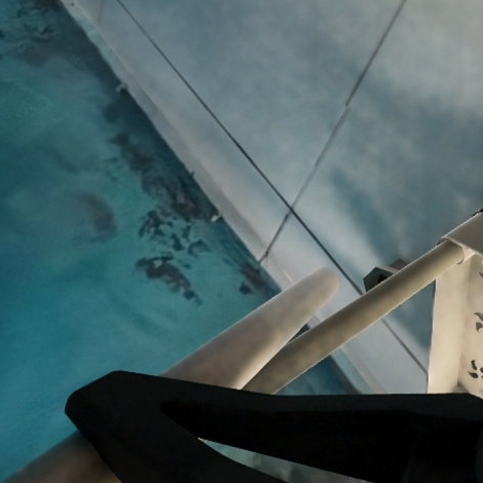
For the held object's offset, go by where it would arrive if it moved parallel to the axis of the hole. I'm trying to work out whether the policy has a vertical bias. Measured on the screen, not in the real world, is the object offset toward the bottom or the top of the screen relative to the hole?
Top
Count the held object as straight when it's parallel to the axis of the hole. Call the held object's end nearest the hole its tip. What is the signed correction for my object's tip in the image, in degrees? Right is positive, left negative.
5.7°
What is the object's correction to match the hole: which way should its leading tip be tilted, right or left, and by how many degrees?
Right, 5.7 degrees
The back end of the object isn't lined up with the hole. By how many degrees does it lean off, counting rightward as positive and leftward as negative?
+5.7°
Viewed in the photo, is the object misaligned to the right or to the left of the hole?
Right
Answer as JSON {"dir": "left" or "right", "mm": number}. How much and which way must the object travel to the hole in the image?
{"dir": "left", "mm": 8.5}
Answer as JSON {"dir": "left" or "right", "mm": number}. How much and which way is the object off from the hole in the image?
{"dir": "right", "mm": 8.5}
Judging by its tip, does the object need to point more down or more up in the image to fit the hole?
down
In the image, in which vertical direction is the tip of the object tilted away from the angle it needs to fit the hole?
Up
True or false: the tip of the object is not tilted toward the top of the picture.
False
